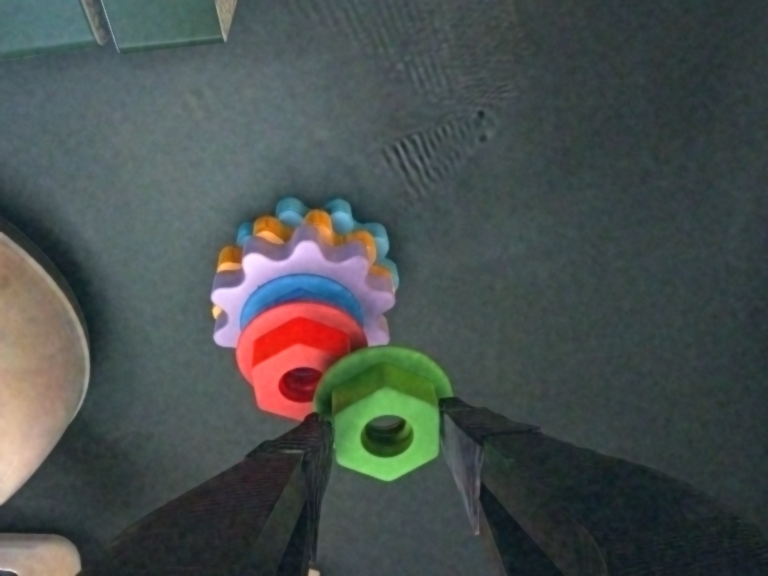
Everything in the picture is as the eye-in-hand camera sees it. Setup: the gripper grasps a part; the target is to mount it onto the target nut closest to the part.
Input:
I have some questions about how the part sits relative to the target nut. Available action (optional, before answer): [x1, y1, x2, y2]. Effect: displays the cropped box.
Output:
[150, 116, 610, 576]
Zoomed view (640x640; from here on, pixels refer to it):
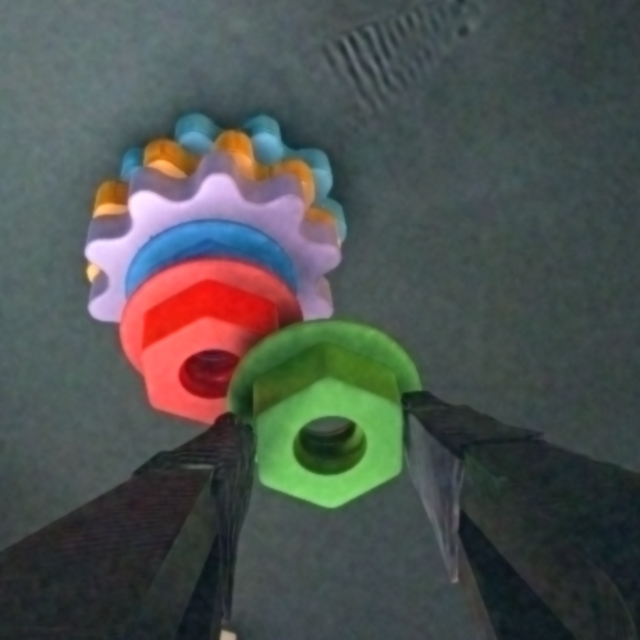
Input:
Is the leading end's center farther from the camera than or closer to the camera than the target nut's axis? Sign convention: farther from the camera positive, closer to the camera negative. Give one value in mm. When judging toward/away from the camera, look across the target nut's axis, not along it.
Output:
3.3
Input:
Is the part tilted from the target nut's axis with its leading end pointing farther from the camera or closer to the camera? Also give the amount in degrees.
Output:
Farther, 11 deg
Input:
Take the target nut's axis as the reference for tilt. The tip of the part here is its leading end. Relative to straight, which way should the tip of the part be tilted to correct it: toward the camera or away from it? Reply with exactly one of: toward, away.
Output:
toward
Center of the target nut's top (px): [213, 376]
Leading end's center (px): [324, 399]
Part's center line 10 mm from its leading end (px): [328, 434]
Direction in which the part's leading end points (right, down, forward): [-0.08, -0.44, 0.90]
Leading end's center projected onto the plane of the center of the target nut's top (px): [321, 379]
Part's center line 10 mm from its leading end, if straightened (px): [330, 442]
